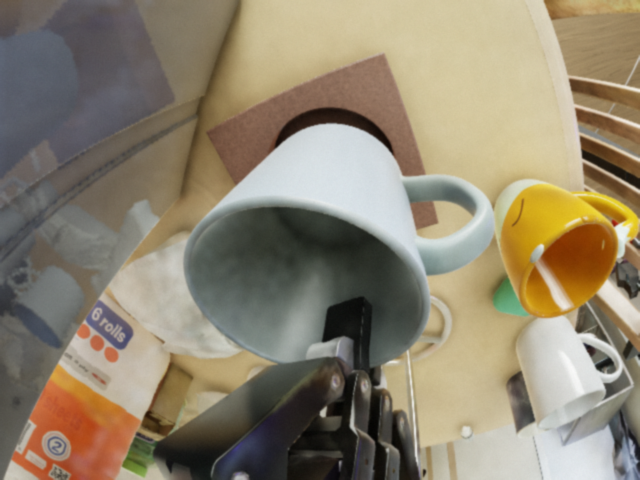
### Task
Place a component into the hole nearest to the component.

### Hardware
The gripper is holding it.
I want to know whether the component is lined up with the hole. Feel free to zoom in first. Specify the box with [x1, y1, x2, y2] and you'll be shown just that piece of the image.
[170, 10, 460, 300]
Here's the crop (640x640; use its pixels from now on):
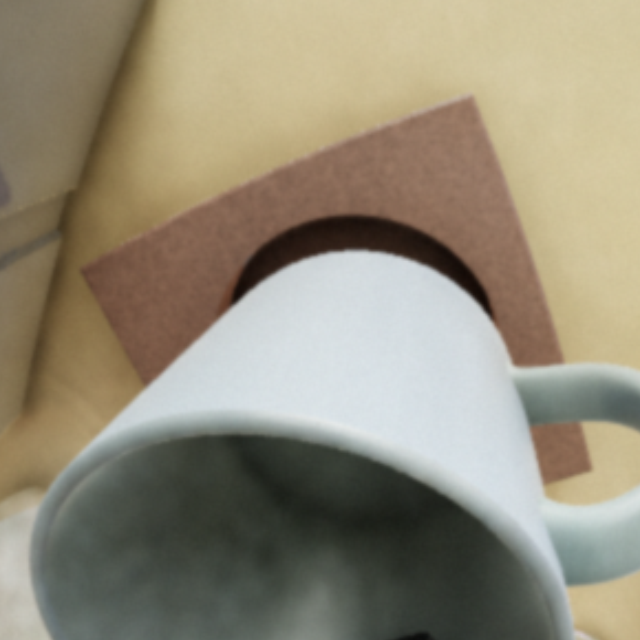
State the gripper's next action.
Swing the component's tail end 4° right and 5° to the near side, pivoting on its leading end. Shift the component 3.9 mm left. Then push it straight in.
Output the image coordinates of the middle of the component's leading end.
(363, 395)
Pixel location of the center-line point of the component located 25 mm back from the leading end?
(348, 447)
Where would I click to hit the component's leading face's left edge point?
(218, 367)
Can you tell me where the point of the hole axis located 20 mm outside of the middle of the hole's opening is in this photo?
(349, 387)
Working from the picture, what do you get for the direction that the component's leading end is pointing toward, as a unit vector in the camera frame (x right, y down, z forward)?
[0.18, -0.61, 0.77]
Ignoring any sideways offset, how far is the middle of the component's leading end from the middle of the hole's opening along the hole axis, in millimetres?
24.7 mm
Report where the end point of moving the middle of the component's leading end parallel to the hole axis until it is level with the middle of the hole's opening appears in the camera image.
(368, 361)
